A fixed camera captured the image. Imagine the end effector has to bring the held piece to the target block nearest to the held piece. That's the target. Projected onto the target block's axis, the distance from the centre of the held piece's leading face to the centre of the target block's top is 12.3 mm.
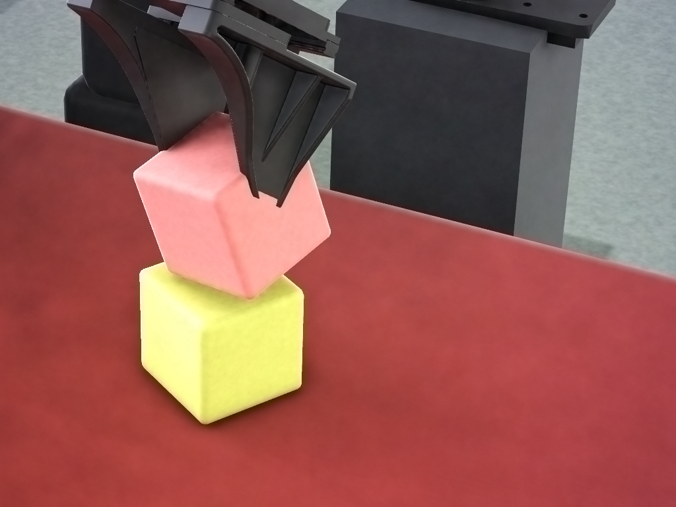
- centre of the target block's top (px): x=220, y=279
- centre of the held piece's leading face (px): x=250, y=254
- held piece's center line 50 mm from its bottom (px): x=221, y=170
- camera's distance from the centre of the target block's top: 105.1 cm
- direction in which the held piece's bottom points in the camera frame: [0.25, 0.81, 0.54]
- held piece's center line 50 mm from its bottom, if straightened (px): x=251, y=167
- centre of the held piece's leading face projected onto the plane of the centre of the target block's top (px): x=249, y=275

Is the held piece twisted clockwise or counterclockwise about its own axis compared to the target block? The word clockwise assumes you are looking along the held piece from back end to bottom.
counterclockwise

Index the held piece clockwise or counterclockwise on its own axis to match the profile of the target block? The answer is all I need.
clockwise

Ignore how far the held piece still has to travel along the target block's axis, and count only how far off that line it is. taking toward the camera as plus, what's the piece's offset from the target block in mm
-3.9 mm

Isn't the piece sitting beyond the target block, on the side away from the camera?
Yes

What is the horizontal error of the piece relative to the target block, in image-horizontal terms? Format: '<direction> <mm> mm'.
right 14.3 mm

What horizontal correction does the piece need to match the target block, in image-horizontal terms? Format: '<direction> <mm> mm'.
left 14.3 mm

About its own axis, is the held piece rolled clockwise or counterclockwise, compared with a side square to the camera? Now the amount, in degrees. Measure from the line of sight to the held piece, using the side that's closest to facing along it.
counterclockwise, 35 degrees

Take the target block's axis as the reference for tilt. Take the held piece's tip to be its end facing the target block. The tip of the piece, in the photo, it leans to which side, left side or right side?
right

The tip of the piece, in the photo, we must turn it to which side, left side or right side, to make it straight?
left
